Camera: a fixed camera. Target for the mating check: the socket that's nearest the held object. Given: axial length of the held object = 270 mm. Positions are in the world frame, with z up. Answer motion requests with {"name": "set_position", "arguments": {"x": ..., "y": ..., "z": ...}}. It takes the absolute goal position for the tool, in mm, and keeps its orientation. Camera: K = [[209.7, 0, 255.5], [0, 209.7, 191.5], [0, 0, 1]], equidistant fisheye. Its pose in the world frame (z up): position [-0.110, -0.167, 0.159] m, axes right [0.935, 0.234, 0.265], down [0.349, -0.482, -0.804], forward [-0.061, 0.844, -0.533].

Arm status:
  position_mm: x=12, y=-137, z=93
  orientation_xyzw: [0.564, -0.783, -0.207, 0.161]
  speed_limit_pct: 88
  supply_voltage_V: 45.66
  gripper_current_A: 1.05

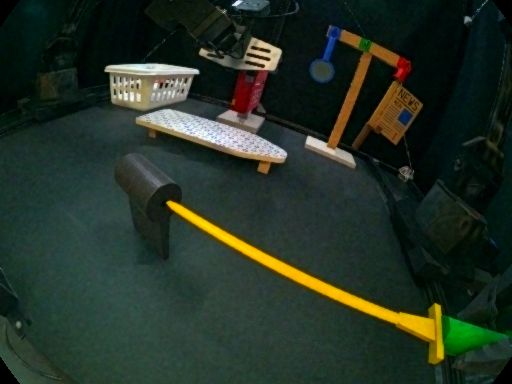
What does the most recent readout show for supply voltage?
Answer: 45.66 V
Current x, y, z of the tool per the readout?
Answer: x=12, y=-137, z=93
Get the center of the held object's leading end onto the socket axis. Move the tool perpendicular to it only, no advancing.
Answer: {"name": "set_position", "arguments": {"x": 13, "y": -134, "z": 84}}
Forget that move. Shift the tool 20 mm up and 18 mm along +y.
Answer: {"name": "set_position", "arguments": {"x": 12, "y": -119, "z": 113}}
